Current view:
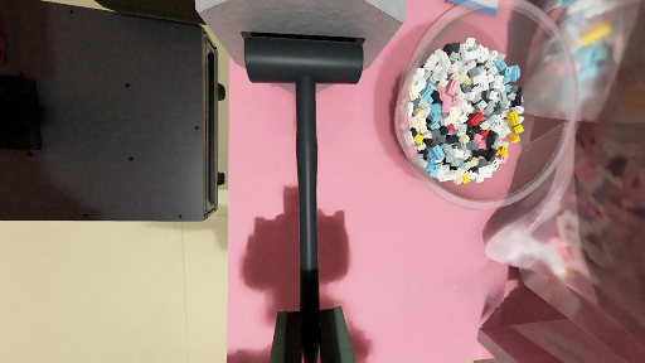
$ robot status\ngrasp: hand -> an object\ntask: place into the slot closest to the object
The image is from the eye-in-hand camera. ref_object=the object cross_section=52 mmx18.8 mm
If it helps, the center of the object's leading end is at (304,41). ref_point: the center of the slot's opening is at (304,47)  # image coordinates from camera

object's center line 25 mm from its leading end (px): (305,97)
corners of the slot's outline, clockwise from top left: (239,31), (366,37), (354,59), (252,55)
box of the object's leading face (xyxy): [245, 32, 360, 47]
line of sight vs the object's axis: 64°
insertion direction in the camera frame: [-0.01, -0.99, -0.13]
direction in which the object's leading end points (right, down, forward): [-0.01, -0.99, -0.14]
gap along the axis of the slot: 1 mm
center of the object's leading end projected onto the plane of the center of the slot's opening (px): (304,39)
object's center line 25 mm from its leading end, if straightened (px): (305,97)

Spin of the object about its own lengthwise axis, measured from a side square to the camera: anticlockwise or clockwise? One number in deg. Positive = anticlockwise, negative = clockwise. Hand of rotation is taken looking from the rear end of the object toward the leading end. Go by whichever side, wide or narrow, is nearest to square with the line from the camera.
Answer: -2

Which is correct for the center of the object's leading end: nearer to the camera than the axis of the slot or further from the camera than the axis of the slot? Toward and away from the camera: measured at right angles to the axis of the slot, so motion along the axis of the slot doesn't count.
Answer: nearer

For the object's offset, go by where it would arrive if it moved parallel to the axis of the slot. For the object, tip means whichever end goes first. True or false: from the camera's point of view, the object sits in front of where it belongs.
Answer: True
